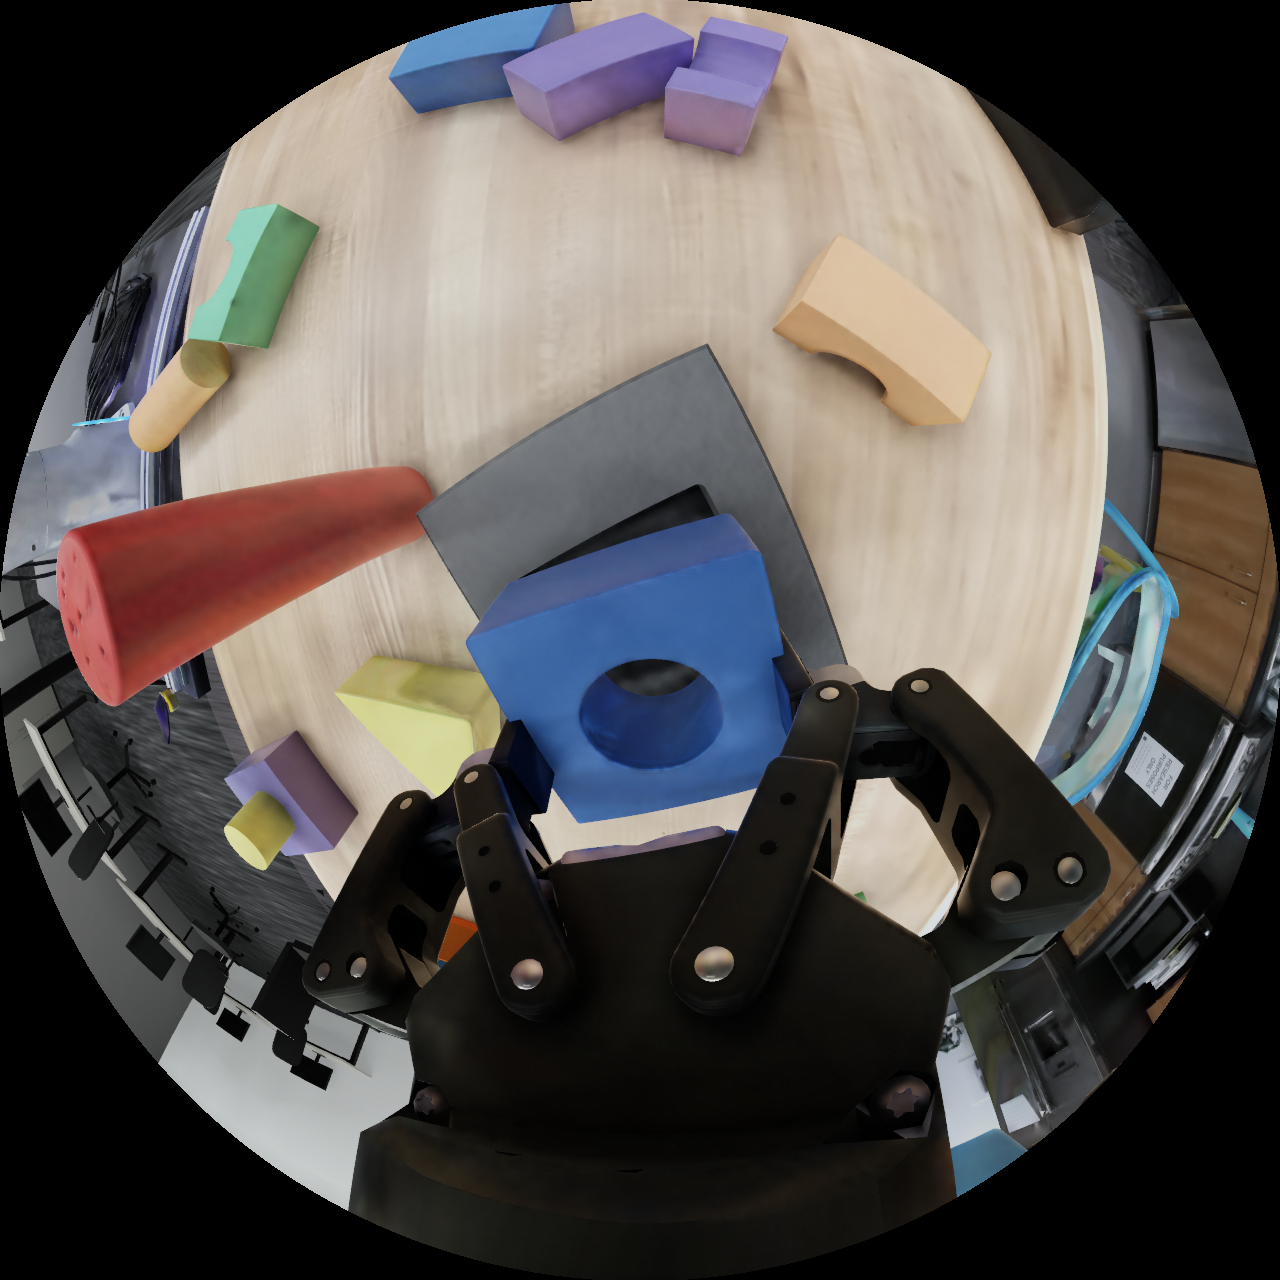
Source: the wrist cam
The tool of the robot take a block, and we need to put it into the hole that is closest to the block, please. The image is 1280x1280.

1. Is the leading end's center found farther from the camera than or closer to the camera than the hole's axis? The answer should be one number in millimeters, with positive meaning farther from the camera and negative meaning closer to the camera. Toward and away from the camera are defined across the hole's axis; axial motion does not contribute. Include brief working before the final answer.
Leading end at (651,648), hole at (651,633)
Gap along the axis ≈ 10.1 mm
Pushed straight in, it lands at (651,637)
Its miss has a component of 4.8 px farther from the camera
Scale that way ≈ 2.61 px/mm
Offset = 4.8 / 2.61 = 1.8 mm
=> 1.8
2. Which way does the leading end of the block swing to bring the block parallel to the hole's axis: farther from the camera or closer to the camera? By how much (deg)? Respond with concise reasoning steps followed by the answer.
If it were straight, the block would be seen about 23° from end-on
It's seen about 30° from end-on
Its rear end leans 30 - 23 = 7° farther from the camera, so its leading end points closer to the camera
=> farther, 7°
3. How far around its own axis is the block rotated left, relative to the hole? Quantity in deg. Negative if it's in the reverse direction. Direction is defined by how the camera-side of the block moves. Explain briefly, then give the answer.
Across its leading end, its midline runs from (549,677) to (760,618)
Matched to the hole, that would run from (558,690) to (755,602)
So it's rolled about 9° right
=> -9
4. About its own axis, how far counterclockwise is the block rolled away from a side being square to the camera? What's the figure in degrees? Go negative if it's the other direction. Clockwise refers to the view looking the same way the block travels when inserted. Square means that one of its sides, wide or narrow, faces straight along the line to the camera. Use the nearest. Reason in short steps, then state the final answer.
Across its leading end, its midline runs from (549,677) to (760,618)
Square to the camera, that would run from (540,648) to (761,648)
So it's rolled about 18° counterclockwise
=> 18
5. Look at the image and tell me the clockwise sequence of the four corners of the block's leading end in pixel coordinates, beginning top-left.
(503,583), (732,508), (778,704), (590,751)
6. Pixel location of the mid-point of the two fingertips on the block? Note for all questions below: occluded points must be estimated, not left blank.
(651,667)
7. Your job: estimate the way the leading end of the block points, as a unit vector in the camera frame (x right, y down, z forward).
[0.02, -0.49, 0.87]
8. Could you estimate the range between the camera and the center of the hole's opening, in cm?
15.8 cm
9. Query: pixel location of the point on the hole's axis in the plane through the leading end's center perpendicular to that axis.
(651,643)
